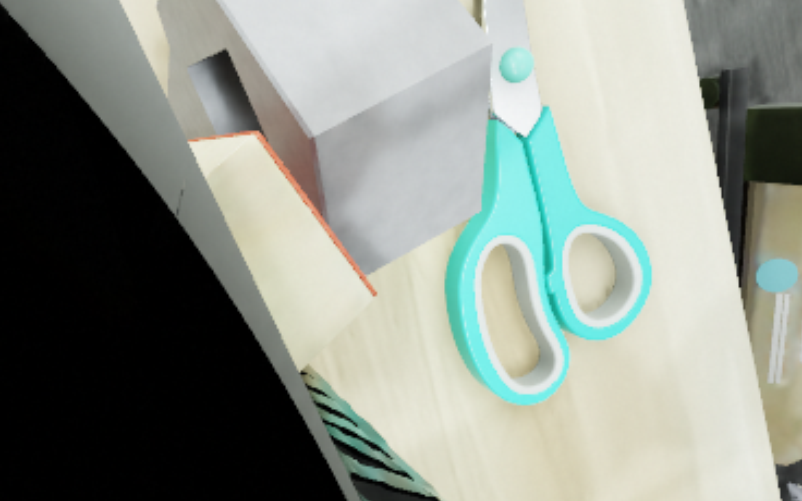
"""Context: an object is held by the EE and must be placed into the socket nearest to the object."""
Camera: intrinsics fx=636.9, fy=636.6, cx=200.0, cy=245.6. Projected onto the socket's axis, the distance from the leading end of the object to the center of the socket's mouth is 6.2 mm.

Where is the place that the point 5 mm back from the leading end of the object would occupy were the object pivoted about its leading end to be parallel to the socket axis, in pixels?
(247, 224)
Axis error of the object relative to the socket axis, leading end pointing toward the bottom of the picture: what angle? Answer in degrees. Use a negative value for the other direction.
-14
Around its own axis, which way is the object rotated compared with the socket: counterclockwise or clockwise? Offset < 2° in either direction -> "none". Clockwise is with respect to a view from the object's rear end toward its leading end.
none
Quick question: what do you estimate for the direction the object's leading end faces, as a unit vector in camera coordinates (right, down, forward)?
[0.73, -0.66, 0.16]
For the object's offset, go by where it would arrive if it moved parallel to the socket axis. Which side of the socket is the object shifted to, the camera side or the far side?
The camera side, 22.9 mm.
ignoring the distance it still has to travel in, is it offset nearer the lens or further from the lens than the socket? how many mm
nearer the lens, 22.9 mm
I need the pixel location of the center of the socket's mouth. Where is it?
(238, 137)
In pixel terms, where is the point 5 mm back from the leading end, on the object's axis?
(251, 231)
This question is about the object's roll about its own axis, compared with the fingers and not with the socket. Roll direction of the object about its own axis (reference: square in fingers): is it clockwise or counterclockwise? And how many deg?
0°
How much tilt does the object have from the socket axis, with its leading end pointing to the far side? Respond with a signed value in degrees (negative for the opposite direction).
+3
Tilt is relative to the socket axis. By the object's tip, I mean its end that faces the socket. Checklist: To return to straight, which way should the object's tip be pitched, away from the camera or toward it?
The tip should be pitched 3° toward the camera.
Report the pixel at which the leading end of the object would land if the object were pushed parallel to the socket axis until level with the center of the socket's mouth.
(309, 191)
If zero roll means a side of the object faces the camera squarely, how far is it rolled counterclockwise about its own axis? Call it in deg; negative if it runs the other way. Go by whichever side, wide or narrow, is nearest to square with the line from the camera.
-20
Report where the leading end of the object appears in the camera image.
(275, 209)
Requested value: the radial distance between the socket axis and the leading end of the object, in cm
2.67
